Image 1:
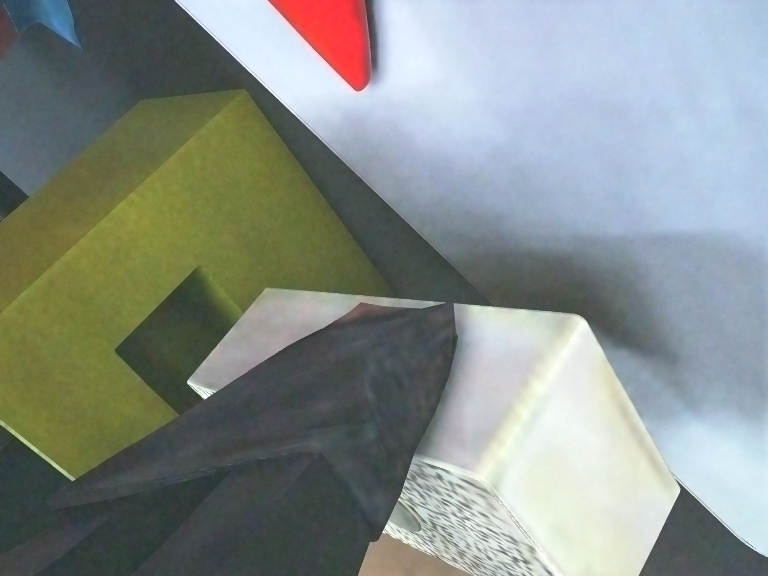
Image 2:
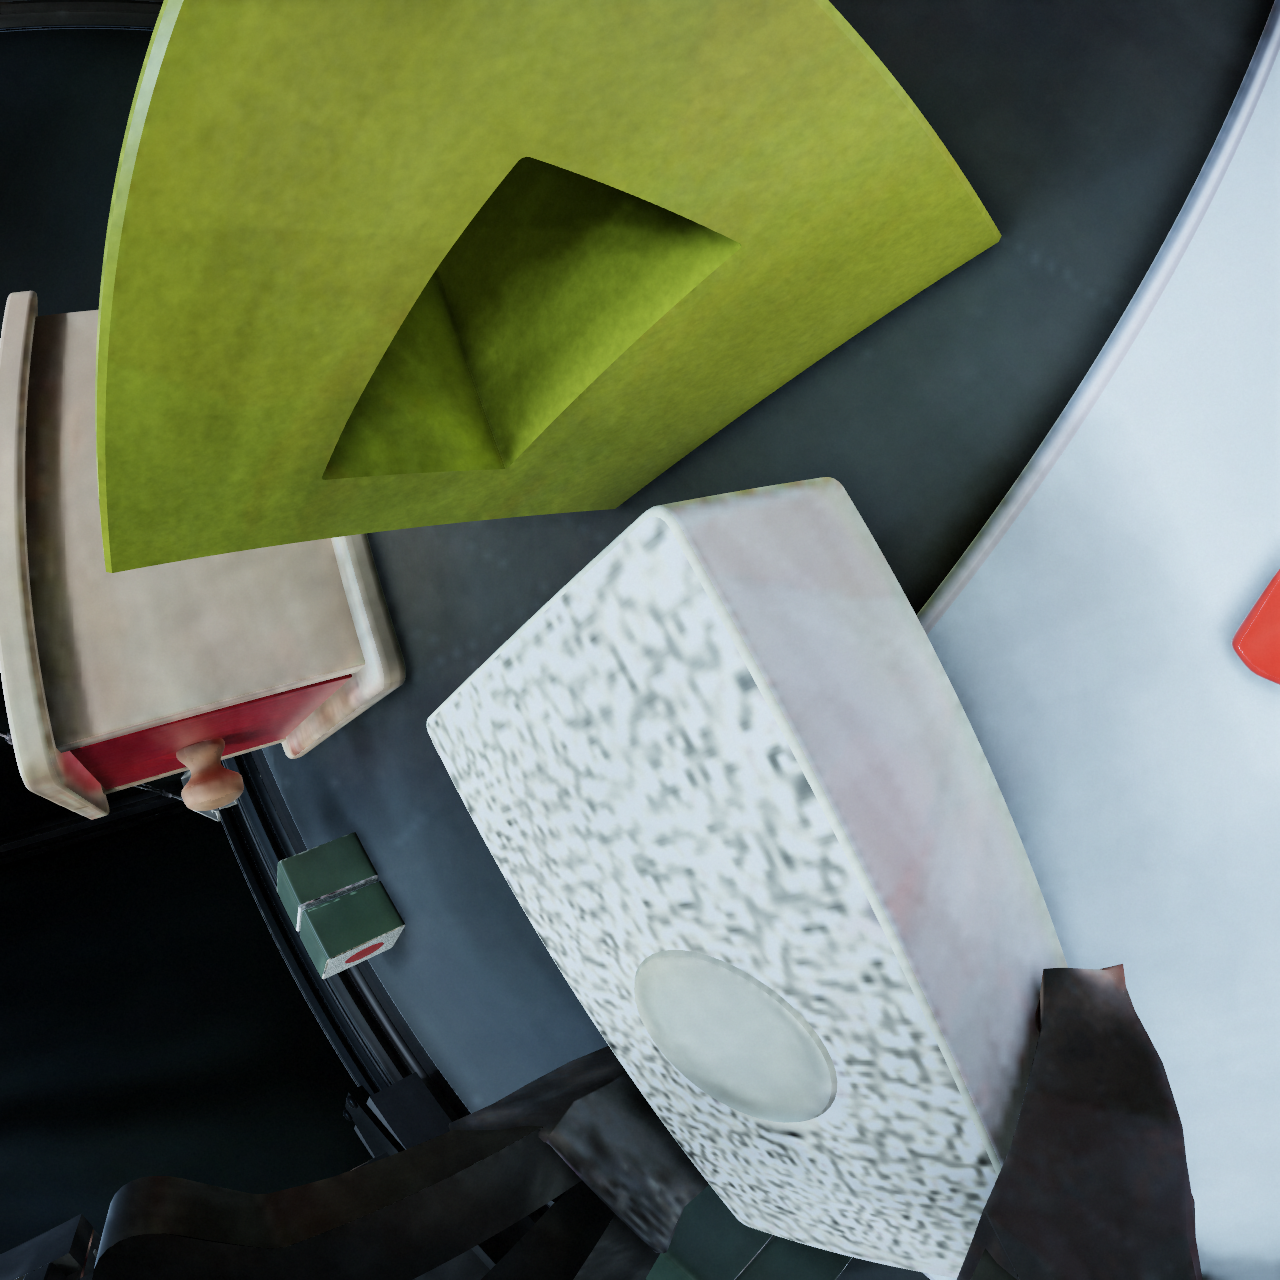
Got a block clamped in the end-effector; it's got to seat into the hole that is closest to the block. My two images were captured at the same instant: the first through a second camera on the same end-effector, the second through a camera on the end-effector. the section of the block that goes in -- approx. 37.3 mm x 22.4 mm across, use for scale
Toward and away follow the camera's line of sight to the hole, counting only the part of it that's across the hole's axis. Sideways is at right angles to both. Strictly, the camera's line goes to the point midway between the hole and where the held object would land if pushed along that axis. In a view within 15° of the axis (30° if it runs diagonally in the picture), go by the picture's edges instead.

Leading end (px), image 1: [290, 396]
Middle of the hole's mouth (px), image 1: [218, 369]
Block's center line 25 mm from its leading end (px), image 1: [368, 418]
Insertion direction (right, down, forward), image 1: [-0.60, -0.15, 0.78]
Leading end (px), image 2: [607, 605]
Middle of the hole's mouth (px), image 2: [508, 359]
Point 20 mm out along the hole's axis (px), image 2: [589, 561]
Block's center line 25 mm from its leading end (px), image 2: [754, 868]
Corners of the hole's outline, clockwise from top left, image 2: [518, 153], [743, 245], [506, 468], [317, 480]
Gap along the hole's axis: 23.1 mm
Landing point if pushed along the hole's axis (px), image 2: [516, 377]
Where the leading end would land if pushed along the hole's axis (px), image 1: [233, 368]
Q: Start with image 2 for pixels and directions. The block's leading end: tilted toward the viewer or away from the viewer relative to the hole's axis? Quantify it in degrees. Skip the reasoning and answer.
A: 0°
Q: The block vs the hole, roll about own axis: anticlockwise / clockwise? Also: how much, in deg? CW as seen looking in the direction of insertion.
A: 1° anticlockwise
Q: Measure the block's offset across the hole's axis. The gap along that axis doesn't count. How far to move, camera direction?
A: 3.6 mm toward the camera.
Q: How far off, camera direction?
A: 3.6 mm too far from the camera.
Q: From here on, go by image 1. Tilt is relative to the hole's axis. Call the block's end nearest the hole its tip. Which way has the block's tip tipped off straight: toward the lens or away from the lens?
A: Away from the lens, by 4°.
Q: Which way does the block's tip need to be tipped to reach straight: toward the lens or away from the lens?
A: Toward the lens, by 4°.
